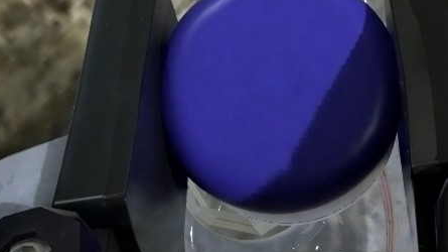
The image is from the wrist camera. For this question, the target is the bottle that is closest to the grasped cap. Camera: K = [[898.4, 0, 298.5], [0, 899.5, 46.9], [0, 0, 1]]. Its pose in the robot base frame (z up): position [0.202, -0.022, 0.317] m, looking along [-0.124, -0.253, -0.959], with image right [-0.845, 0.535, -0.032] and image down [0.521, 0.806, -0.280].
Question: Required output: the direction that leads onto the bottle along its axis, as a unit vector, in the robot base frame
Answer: [0.00, 0.00, -1.00]
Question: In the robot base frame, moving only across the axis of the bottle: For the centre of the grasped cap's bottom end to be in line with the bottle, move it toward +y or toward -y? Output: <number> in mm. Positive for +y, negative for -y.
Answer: -3.6
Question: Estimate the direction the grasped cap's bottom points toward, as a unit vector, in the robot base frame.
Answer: [-0.03, 0.00, -1.00]
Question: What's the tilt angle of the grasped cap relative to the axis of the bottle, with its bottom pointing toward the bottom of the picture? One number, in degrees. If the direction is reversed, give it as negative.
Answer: -1
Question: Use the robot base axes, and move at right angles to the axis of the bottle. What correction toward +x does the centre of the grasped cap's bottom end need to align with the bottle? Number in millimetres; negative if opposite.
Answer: 7.8
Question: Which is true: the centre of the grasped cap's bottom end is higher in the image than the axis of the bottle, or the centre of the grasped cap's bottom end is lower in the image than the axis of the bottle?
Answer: higher
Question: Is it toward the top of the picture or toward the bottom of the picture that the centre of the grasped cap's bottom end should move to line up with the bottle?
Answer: down
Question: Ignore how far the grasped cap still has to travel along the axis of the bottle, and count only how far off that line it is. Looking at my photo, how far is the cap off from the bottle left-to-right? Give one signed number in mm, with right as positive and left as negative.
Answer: +8.5 mm
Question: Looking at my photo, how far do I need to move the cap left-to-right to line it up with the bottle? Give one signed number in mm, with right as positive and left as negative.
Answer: -8.5 mm
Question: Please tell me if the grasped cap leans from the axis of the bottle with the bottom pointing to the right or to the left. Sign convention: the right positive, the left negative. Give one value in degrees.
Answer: 2
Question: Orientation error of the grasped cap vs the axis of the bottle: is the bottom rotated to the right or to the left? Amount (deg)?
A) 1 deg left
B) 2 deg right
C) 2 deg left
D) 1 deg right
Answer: B
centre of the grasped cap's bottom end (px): [288, 115]
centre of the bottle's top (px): [240, 150]
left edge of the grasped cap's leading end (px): [181, 117]
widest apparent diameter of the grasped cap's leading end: 216 px
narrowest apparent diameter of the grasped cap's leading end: 211 px
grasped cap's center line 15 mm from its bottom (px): [279, 91]
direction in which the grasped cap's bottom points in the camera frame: [0.06, 0.27, 0.96]
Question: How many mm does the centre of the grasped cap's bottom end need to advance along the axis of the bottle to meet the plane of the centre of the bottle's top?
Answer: Unclear when looking along the axis: roughly 13 to 29 mm. A look from the side would help.
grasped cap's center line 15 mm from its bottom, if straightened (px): [283, 89]
